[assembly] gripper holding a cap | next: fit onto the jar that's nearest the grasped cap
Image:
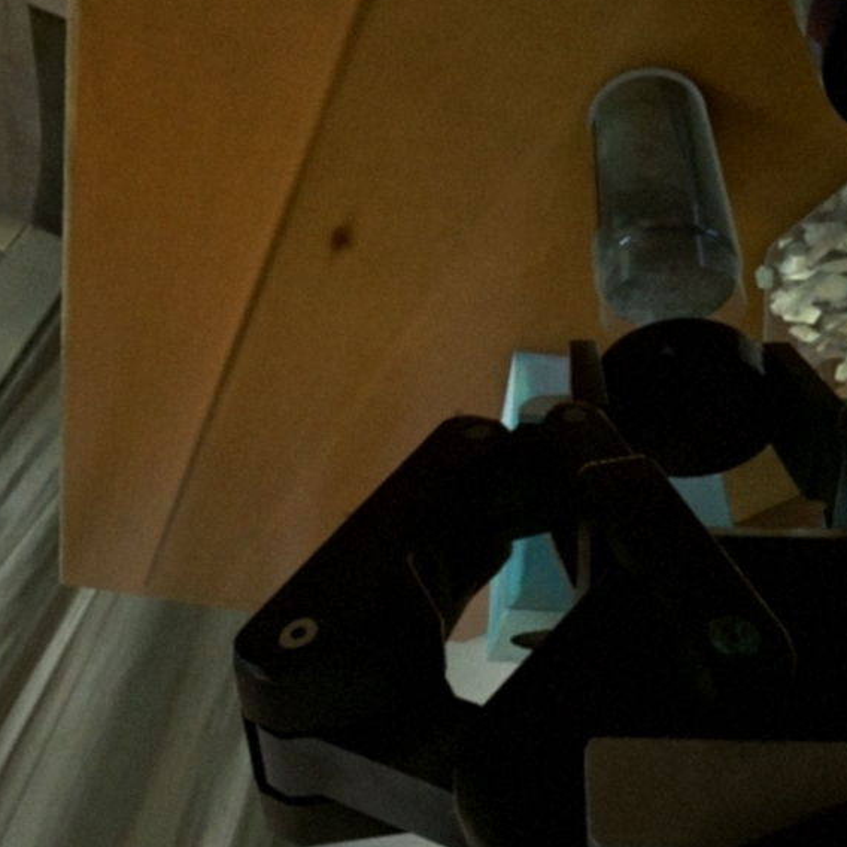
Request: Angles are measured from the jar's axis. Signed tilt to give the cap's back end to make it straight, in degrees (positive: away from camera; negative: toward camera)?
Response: +13°

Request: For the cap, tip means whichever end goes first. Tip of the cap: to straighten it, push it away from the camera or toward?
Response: Toward
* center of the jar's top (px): [669, 289]
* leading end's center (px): [680, 383]
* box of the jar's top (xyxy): [605, 245, 735, 327]
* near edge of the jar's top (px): [663, 245]
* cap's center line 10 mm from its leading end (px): [684, 413]
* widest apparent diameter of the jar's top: 132 px
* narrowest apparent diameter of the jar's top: 81 px
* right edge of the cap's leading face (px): [771, 373]
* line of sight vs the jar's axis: 51°
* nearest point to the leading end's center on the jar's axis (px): [681, 378]
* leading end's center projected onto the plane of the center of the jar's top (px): [668, 294]
